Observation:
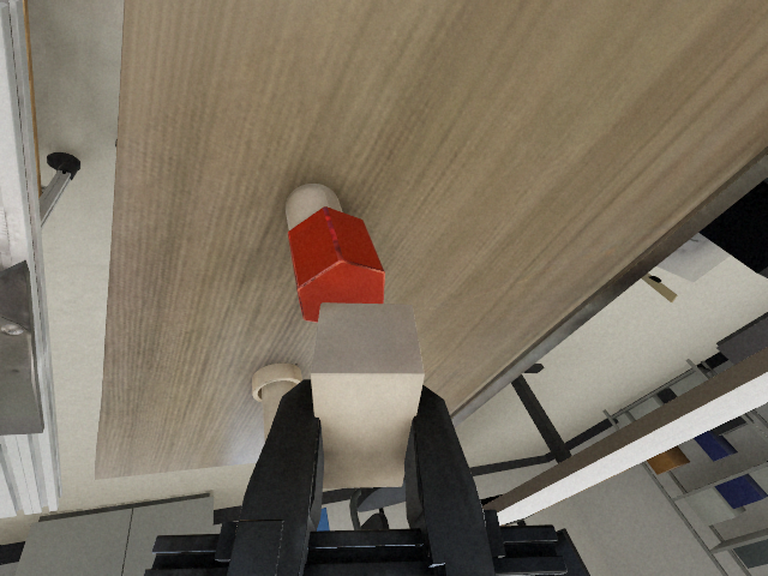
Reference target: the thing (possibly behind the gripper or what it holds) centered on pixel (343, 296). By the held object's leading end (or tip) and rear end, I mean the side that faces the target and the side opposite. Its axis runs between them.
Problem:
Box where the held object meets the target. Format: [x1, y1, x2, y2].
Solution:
[180, 140, 510, 470]
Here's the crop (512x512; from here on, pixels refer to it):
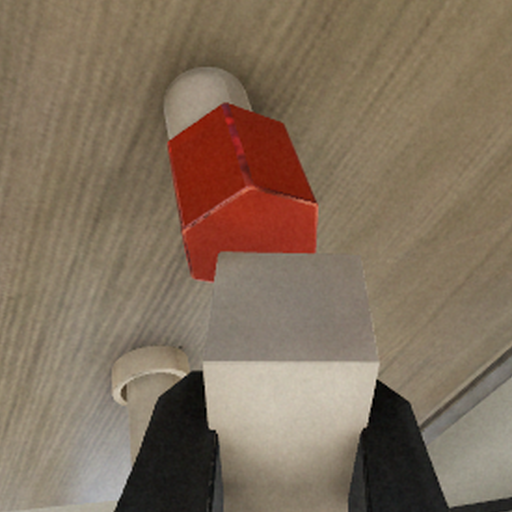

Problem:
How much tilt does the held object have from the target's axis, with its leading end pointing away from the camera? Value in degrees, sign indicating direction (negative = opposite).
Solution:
13

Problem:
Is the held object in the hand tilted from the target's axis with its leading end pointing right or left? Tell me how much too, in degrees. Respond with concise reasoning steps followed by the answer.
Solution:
Leading end at (285, 353)
20 mm back along its center line: (286, 427)
If it were straight, that would be at (308, 432)
The difference has a component of 19.4 px left
At about 4.71 px/mm, that's 19.4 / 4.71 = 4.1 mm
Its rear end leans asin(4.1 / 20) = 12° that way, so its leading end points right
Answer: 12 degrees right

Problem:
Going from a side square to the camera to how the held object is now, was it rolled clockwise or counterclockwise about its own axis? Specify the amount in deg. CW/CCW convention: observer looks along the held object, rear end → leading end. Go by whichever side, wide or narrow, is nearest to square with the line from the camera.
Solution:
2 degrees clockwise

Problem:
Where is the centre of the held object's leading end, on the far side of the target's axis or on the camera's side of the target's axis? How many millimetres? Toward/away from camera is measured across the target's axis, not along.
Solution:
2.3 mm to the camera's side
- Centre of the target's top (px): (253, 242)
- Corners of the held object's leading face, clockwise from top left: (218, 250), (361, 252), (335, 429), (227, 430)
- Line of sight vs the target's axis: 49 degrees
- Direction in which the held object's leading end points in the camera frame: [-0.05, -0.59, 0.80]

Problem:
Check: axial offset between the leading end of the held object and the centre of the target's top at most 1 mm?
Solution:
No
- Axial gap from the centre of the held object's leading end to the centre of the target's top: 39.0 mm
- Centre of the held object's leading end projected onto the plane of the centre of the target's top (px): (252, 237)
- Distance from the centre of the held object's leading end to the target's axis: 2.3 mm
